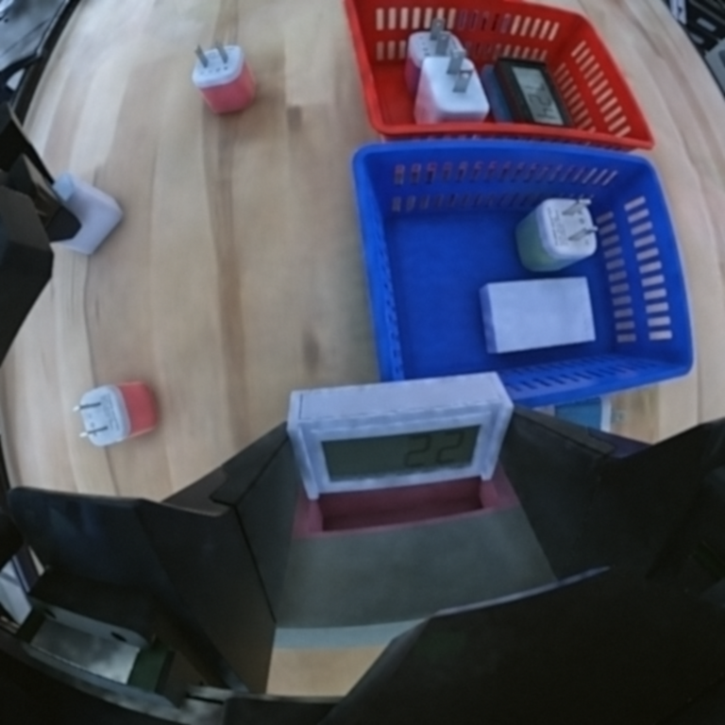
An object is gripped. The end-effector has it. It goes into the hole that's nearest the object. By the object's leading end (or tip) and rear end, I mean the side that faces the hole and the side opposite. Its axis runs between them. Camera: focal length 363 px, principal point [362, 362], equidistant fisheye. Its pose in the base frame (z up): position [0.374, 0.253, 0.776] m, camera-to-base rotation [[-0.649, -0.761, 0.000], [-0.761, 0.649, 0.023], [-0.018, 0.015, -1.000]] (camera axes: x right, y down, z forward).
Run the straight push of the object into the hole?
No. Swing the object's rear end 4° to the left and 5° away from the viewer, pivoting on its leading end. Shift the object 3.0 mm toward the viewer. Then slide it straight in.
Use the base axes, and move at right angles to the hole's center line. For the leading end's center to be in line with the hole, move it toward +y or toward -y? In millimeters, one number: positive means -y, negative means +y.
-0.7
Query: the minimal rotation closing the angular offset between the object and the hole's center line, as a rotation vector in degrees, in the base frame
[1, 5, 3]
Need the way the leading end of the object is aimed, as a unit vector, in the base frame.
[-0.64, 0.48, -0.59]
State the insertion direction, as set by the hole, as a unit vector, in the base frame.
[-0.72, 0.46, -0.52]
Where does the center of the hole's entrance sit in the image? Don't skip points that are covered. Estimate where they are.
[402, 498]
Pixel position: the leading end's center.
[399, 473]
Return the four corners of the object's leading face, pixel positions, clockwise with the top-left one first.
[310, 463], [478, 445], [491, 479], [309, 500]
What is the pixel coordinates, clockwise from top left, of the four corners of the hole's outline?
[311, 486], [484, 462], [501, 505], [308, 532]
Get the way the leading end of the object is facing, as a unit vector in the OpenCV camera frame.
[0.06, 0.79, 0.60]
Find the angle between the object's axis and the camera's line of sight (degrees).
35
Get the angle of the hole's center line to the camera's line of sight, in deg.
36
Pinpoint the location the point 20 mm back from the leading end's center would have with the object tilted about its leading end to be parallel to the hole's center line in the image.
[395, 429]
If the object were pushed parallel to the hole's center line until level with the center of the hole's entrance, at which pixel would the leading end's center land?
[400, 491]
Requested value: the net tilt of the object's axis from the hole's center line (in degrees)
6
